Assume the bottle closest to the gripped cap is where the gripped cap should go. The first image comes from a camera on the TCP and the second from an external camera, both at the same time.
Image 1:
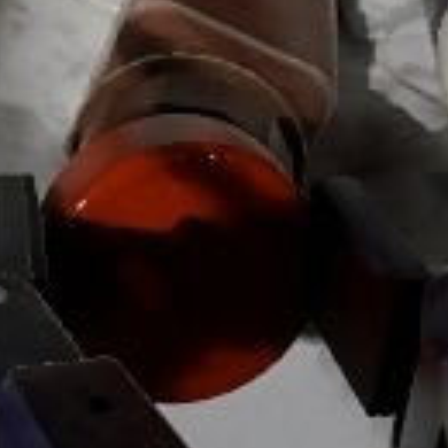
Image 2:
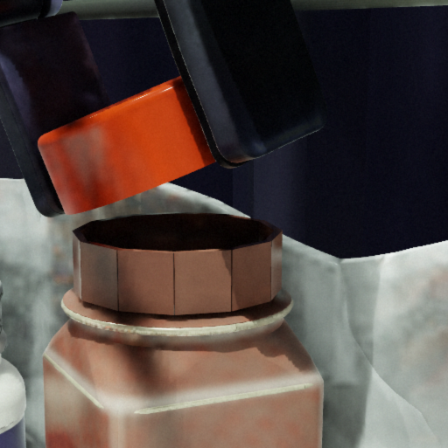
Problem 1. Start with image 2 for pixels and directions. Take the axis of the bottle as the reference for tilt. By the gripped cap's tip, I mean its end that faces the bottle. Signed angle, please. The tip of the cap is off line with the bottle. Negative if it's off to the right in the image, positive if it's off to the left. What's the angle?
-22.4°
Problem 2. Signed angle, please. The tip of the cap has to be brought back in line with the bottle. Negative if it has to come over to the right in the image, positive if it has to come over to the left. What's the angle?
22.4°
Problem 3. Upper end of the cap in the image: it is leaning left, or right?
left
